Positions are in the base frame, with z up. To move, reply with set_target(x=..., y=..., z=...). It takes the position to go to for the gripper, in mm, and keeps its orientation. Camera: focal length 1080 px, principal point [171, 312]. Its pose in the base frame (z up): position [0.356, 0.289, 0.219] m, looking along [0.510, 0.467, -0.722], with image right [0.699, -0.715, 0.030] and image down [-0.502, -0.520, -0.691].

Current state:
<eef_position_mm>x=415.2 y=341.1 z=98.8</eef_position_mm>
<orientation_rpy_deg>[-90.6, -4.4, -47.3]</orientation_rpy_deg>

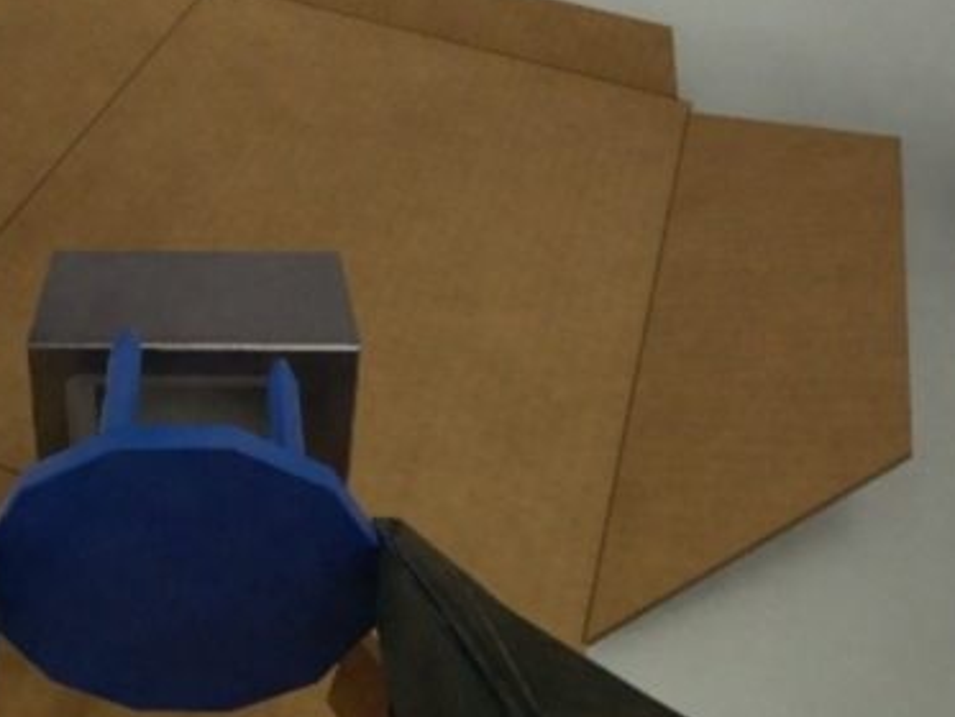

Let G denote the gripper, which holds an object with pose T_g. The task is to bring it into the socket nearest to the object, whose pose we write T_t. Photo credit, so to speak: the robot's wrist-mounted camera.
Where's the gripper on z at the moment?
98.8 mm
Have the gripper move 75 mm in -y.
set_target(x=415.2, y=266.1, z=98.8)
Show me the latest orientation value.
[-90.6, -4.4, -47.3]
